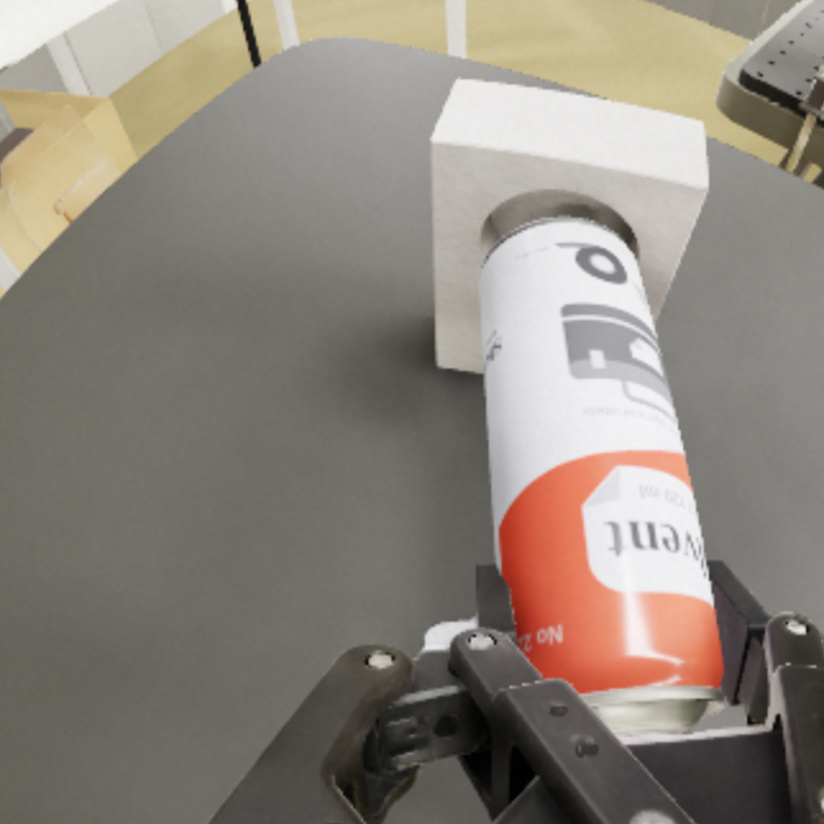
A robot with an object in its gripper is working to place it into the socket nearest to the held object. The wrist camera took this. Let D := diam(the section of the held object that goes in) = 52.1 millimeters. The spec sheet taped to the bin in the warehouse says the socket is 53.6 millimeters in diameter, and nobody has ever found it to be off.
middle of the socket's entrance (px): (558, 250)
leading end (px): (557, 275)
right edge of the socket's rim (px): (637, 264)
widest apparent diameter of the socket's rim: 160 px
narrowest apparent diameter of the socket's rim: 112 px
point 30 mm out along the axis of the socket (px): (548, 316)
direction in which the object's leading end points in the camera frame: [-0.06, -0.91, 0.40]
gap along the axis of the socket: 9 mm
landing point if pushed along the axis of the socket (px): (560, 256)
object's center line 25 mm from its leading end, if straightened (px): (548, 332)
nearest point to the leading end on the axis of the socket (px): (555, 269)
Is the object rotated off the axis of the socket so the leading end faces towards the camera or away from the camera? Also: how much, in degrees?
4° away
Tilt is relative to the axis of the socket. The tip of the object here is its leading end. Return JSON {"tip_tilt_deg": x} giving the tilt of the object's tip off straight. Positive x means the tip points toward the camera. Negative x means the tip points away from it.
{"tip_tilt_deg": -4}
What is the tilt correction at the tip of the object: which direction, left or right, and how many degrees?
Right, 12°
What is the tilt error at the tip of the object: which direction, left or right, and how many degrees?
Left, 12°
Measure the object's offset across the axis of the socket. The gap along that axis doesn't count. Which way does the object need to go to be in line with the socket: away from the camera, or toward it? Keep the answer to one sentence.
It needs to go toward the camera.
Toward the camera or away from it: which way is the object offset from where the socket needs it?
Away
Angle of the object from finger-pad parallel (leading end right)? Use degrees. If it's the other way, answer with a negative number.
-1
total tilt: 13°
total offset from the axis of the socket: 3 mm
